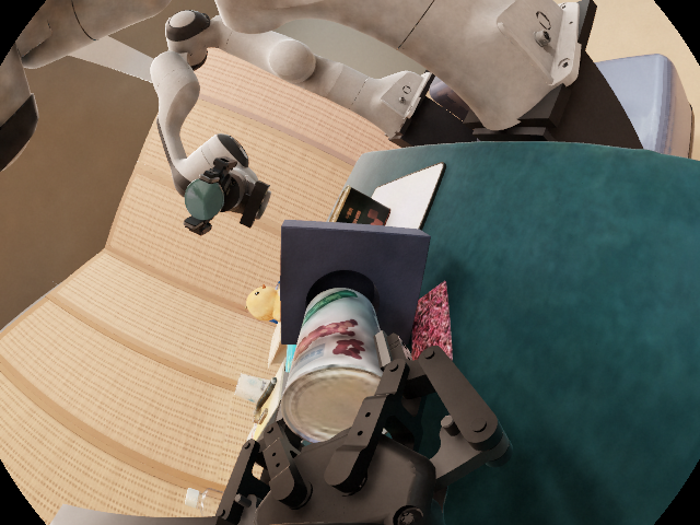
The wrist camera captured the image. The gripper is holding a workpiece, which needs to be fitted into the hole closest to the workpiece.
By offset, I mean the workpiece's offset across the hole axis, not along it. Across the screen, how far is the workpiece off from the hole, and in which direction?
5.6 mm to the left
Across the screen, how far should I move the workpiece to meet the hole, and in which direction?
5.6 mm to the right
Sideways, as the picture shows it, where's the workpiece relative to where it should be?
Too far left
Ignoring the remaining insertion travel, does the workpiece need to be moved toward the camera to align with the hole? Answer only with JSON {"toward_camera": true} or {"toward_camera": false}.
{"toward_camera": true}
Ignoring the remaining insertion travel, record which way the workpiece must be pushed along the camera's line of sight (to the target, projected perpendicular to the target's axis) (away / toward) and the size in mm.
Toward, 8.9 mm
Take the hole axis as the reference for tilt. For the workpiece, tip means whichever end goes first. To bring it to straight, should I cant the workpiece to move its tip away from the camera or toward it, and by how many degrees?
Tip toward the camera, 6°
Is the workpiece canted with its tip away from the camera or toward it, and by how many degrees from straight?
Tip away from the camera, 6°
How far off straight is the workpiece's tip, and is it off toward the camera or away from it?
6°, away from the camera
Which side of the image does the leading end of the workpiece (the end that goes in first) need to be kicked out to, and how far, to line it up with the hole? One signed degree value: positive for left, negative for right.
5°
